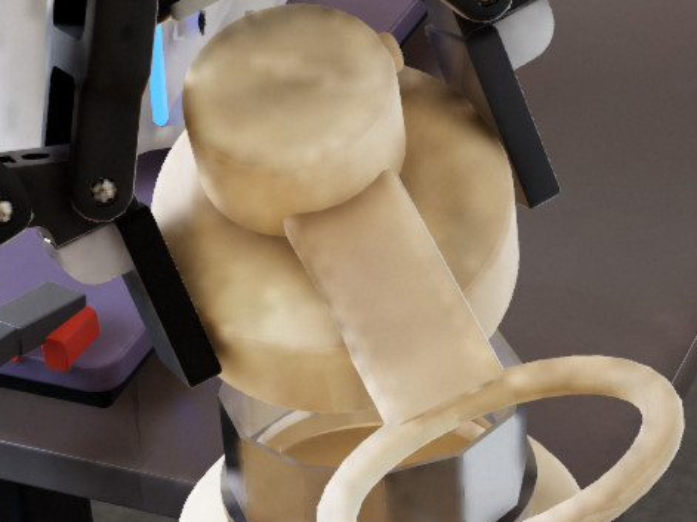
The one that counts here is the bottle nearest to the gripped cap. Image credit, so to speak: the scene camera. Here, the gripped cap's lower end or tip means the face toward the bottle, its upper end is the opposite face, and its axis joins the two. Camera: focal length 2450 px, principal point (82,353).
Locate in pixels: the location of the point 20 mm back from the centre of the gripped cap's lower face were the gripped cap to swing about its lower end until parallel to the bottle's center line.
(335,179)
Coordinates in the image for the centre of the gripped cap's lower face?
(341,264)
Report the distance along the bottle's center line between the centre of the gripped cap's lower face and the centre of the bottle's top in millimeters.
30 mm
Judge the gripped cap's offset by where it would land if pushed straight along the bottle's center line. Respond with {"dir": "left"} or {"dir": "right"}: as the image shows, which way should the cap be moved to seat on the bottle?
{"dir": "right"}
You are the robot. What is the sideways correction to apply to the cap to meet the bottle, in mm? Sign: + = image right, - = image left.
+4 mm
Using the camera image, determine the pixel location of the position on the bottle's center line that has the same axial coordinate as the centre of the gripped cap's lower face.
(361,259)
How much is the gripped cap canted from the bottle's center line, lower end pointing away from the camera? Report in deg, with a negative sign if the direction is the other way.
+23
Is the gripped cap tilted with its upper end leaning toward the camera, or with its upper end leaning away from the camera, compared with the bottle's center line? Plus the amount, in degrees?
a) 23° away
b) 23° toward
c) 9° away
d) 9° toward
b
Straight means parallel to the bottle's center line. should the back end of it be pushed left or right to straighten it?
right
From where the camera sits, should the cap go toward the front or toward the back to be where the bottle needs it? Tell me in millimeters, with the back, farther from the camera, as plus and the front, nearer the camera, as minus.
+1 mm
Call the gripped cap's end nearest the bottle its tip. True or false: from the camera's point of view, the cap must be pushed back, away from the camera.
True
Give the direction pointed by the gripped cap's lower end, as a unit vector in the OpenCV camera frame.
[0.19, 0.52, 0.83]
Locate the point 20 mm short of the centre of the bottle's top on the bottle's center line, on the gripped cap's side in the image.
(364,302)
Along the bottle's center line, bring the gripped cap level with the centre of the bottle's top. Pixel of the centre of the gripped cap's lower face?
(350,387)
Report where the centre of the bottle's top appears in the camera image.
(370,382)
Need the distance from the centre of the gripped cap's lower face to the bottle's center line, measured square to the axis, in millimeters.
4
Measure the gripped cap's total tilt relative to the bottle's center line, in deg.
24
